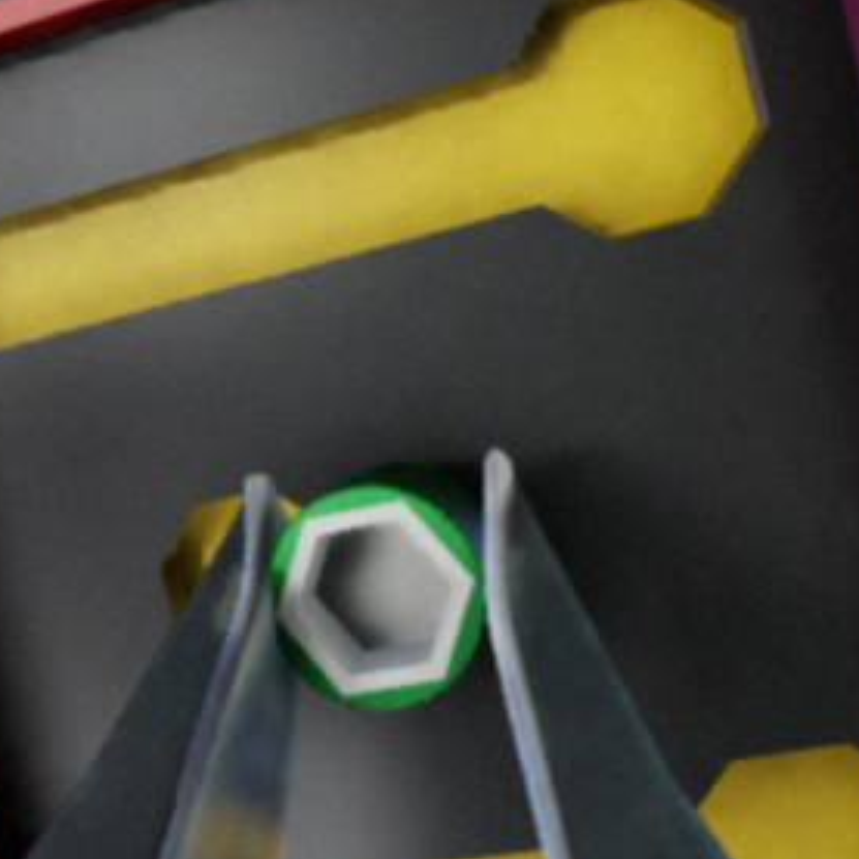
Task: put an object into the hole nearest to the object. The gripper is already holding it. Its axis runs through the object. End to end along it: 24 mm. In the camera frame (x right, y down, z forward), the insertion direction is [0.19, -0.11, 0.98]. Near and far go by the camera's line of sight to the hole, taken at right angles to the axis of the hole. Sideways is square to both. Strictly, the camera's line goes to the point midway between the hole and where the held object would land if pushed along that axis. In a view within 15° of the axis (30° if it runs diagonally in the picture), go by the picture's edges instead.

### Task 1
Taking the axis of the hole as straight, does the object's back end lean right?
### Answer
No
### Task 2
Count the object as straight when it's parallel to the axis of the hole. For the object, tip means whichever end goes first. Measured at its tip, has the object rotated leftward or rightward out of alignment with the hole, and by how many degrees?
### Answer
Rightward, 5°
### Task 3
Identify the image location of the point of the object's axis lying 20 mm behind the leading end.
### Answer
(378, 589)
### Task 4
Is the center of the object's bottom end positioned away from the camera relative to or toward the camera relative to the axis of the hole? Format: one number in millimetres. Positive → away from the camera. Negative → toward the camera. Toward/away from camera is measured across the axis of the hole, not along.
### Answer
-14.0
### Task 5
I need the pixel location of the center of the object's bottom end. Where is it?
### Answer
(403, 553)
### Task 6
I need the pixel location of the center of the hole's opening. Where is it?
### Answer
(256, 587)
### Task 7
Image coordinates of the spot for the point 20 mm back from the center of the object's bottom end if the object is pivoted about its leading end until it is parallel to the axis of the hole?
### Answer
(384, 619)
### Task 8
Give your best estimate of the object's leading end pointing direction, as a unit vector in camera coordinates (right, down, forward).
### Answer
[0.22, 0.04, 0.98]
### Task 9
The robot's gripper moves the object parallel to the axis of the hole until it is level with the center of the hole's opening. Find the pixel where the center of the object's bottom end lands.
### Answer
(405, 543)
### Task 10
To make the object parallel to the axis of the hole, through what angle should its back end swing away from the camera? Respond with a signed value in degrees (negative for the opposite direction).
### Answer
7
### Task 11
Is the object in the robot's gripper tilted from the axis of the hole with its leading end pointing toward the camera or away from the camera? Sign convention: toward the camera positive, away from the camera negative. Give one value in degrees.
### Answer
-7
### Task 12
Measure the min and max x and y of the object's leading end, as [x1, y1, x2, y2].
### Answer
[313, 461, 495, 646]
